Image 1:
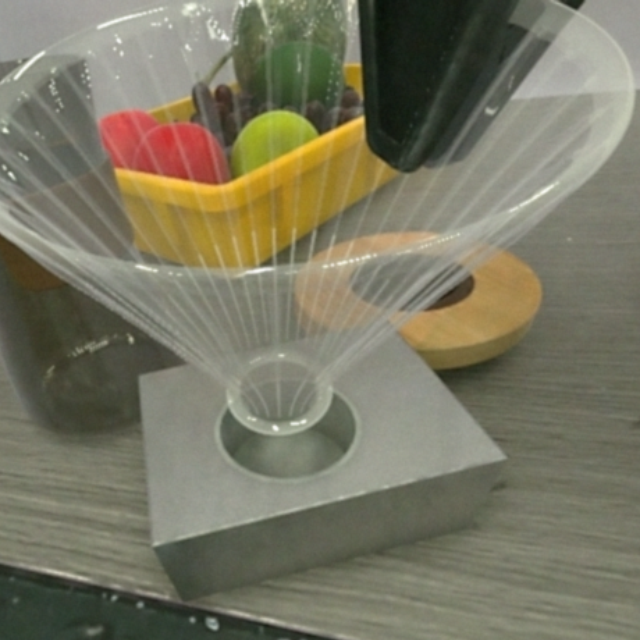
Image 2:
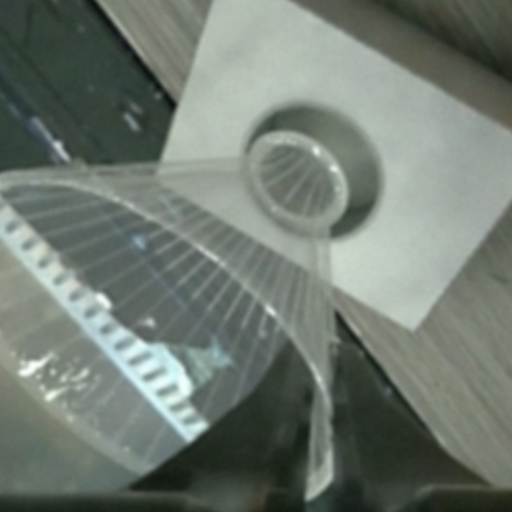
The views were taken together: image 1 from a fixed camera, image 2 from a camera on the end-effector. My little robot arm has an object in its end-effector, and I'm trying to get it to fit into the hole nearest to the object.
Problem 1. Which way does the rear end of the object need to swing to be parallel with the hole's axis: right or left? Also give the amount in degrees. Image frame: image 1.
1 deg left
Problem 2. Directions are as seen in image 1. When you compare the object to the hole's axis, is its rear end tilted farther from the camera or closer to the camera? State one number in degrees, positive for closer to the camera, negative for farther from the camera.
11
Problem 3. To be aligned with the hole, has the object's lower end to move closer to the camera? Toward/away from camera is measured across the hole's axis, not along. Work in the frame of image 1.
yes
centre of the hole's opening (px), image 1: (286, 424)
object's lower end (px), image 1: (278, 392)
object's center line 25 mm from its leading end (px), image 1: (276, 335)
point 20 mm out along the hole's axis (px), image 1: (284, 378)
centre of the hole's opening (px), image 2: (310, 176)
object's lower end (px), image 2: (298, 180)
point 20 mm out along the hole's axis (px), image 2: (287, 201)
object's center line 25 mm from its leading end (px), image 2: (258, 226)
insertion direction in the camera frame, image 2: [0.29, -0.50, 0.82]
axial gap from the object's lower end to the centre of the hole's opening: 12 mm
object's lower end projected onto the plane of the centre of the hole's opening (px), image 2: (310, 166)
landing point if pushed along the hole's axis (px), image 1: (280, 418)
